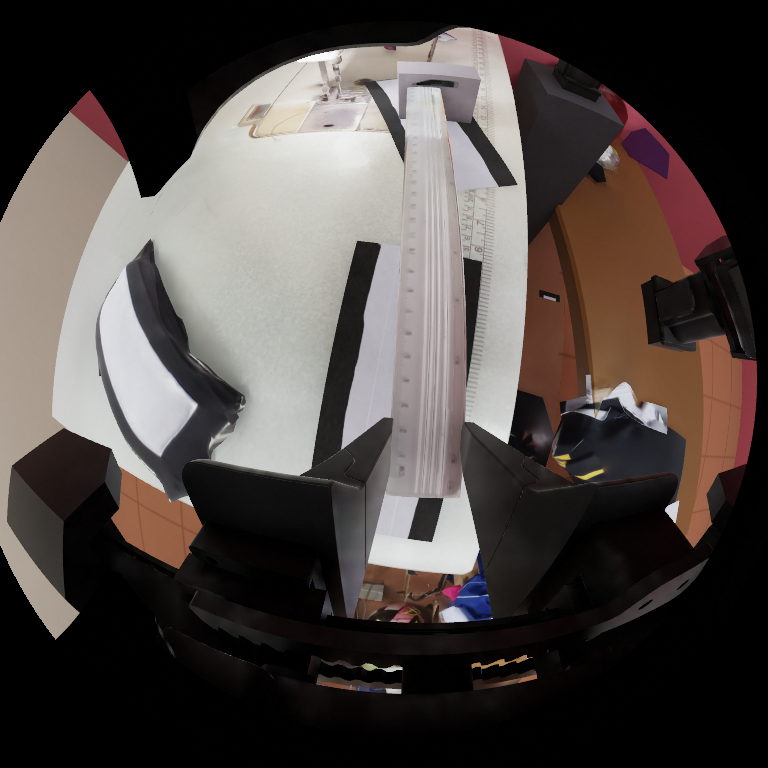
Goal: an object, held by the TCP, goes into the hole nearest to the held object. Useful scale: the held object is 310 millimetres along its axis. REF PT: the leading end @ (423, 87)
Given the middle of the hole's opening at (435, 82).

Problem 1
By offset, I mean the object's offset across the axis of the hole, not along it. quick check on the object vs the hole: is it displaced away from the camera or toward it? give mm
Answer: away from the camera, 3.1 mm
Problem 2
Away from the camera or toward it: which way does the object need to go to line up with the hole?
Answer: toward
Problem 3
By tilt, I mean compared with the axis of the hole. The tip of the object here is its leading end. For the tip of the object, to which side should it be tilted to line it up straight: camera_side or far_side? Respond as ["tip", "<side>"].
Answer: ["tip", "camera_side"]
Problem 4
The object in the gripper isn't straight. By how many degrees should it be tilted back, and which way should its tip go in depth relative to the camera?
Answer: 6.7°, tip toward the camera
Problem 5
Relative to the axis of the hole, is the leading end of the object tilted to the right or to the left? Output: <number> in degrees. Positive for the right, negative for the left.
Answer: 1.3
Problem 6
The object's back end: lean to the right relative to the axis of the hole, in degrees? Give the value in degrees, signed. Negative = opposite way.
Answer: -1.3
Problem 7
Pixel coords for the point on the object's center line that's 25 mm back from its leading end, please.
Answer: (424, 97)
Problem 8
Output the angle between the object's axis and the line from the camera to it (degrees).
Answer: 22.2
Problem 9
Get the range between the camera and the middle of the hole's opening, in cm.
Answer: 30.5 cm
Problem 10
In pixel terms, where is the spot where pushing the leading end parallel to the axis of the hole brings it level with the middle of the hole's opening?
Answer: (423, 86)
